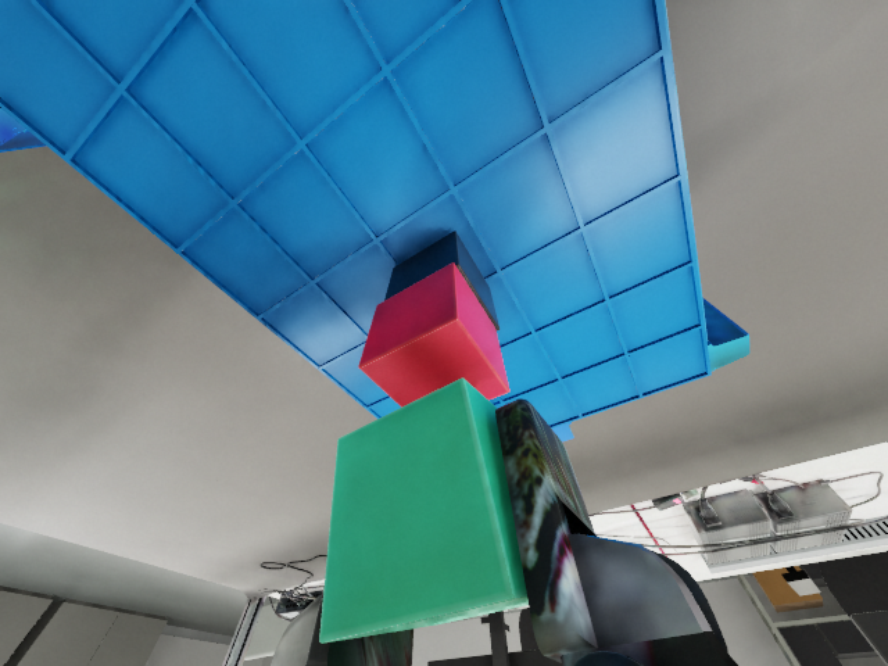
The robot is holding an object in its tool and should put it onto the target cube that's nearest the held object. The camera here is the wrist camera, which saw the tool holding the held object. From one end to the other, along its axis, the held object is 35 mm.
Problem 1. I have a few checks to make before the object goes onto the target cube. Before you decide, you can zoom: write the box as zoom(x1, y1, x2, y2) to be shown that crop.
zoom(200, 186, 680, 666)
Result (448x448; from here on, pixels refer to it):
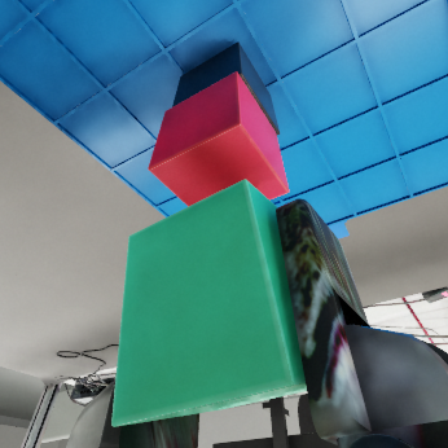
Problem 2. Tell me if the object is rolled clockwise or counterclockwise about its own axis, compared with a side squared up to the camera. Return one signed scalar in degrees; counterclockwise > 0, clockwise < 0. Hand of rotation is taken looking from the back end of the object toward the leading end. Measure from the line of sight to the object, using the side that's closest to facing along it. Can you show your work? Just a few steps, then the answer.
Across its leading end, its midline runs from x=173, y=253 to x=278, y=207
Square to the camera, that would run from x=158, y=242 to x=284, y=221
So it's rolled about 30° counterclockwise
Answer: +30
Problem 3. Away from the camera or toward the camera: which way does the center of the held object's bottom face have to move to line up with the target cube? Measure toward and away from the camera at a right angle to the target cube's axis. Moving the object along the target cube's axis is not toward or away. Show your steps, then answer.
Leading end at x=222, y=231, target cube at x=221, y=181
Gap along the axis ≈ 20.9 mm
Pushed straight on, it lands at x=222, y=177
Its miss has a component of 4.6 px toward the camera
Scale that way ≈ 2.1 px/mm
Offset = 4.6 / 2.1 = 2.2 mm
Answer: Away
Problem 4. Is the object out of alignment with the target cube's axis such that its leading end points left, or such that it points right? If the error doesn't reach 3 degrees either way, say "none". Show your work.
Leading end at x=222, y=231
30 mm back along its center line: x=242, y=369
If it were straight, that would be at x=221, y=366
The difference has a component of 21.5 px right
At about 5.02 px/mm, that's 21.5 / 5.02 = 4.3 mm
Its back end leans asin(4.3 / 30) = 8° that way, so its leading end points left
Answer: Left
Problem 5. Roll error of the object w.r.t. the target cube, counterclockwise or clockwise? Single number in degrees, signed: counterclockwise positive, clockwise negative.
+2
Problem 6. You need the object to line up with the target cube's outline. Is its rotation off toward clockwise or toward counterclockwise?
It's off toward counterclockwise.
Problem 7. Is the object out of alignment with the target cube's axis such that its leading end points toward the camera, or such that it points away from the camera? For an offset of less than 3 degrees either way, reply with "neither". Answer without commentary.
Toward
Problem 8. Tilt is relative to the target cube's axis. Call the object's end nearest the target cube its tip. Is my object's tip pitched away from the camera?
No.
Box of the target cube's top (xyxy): [145, 122, 290, 225]
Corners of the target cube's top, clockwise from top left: x=145, y=169, x=240, y=122, x=290, y=193, x=206, y=225
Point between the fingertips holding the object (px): x=228, y=248
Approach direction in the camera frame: [-0.01, -0.61, 0.79]
